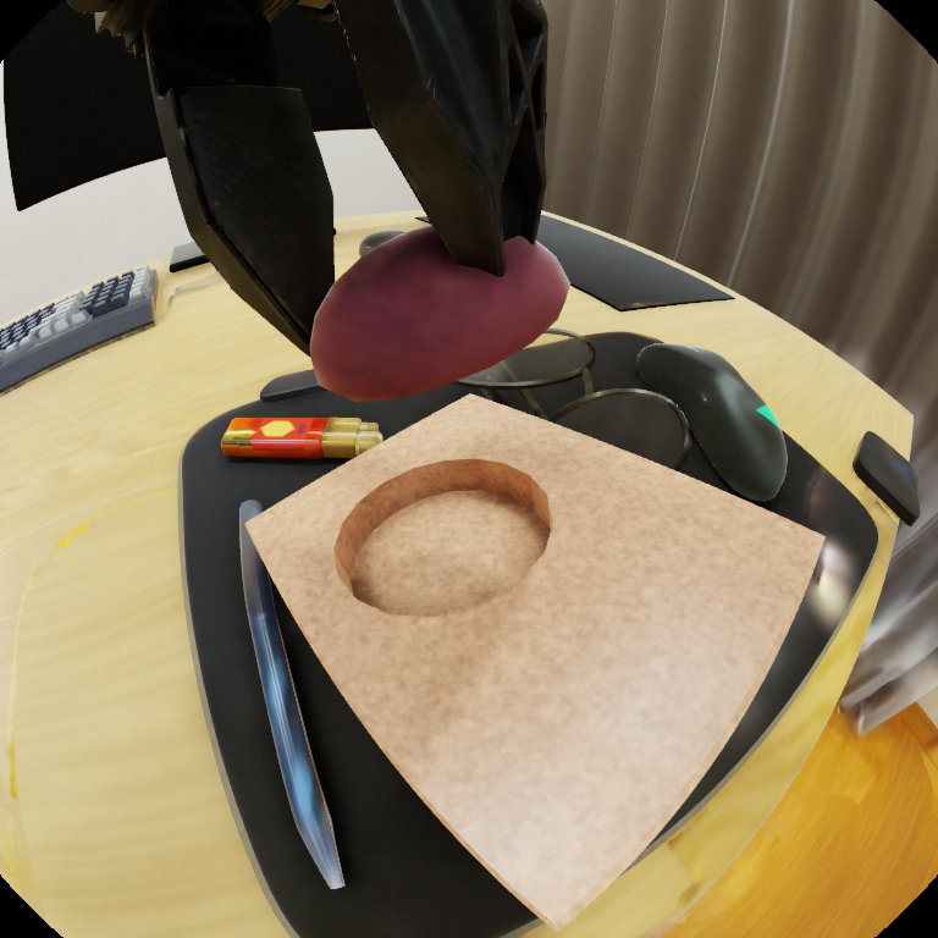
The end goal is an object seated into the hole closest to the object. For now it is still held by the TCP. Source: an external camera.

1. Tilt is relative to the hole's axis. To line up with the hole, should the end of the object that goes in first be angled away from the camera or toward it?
toward

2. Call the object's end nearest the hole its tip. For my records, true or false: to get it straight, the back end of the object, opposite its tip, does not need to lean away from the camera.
False

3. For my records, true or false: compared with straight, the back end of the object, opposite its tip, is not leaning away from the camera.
True

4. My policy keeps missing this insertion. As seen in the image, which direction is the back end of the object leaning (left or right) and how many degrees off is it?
Left, 9 degrees

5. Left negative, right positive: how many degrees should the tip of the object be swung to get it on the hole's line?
-9°

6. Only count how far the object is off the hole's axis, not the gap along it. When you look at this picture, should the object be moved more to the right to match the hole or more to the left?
left

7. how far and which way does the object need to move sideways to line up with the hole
8.9 mm left

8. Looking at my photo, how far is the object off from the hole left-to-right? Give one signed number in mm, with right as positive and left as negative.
+8.9 mm
